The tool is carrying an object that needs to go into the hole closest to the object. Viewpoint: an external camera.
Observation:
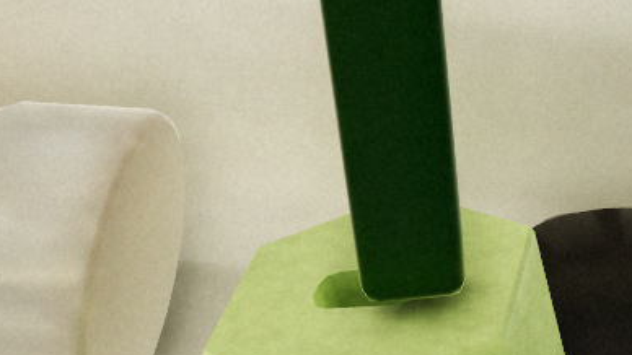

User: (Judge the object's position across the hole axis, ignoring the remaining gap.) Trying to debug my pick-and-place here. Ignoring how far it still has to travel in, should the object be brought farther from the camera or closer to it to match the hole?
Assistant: Farther
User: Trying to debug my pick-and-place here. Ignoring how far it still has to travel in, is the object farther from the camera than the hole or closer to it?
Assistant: Closer
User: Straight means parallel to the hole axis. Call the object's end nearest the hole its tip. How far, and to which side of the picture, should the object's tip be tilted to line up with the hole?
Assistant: 8.0° to the right
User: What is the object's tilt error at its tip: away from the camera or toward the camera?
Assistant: The tip is off by 4.7° away from the camera.
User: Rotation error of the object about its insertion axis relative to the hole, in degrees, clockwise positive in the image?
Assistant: -15.0
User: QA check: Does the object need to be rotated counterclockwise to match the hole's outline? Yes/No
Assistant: No
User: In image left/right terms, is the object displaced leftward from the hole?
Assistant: No
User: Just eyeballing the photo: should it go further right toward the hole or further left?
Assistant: It should go further left.
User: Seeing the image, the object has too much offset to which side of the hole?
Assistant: The right
